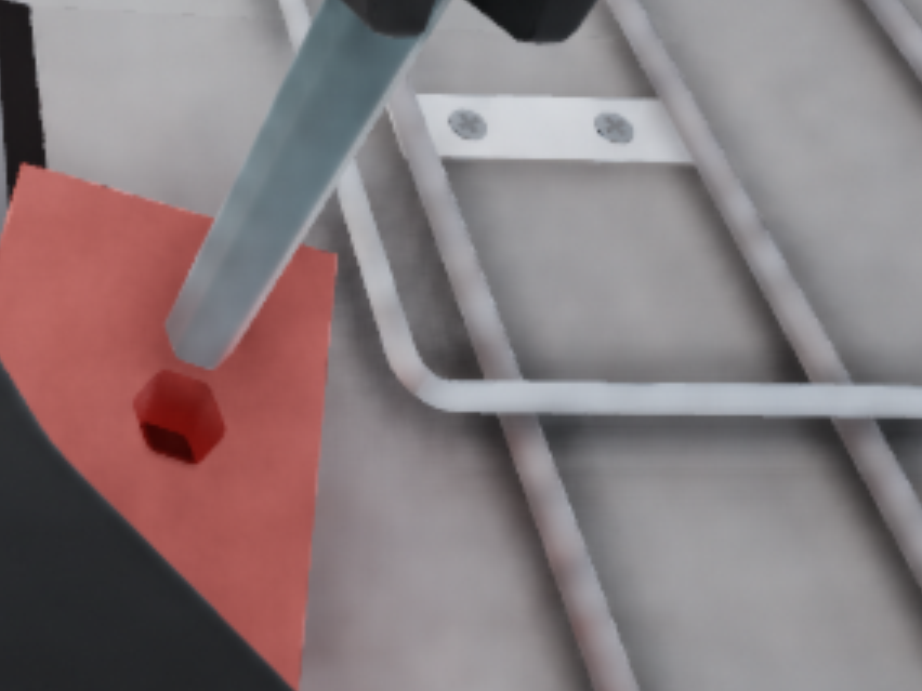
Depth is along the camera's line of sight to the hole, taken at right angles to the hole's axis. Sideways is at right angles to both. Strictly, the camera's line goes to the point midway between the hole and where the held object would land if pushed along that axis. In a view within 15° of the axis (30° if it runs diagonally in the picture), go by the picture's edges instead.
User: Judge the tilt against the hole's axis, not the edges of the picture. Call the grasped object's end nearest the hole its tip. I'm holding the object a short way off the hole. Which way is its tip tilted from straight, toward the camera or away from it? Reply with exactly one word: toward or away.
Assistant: away

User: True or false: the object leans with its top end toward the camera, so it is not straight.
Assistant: True

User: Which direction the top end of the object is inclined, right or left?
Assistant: It is inclined to the right.

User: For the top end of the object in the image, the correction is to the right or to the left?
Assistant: left

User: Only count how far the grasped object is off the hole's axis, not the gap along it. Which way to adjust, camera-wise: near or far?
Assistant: Near.

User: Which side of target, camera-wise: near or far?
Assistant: Far.
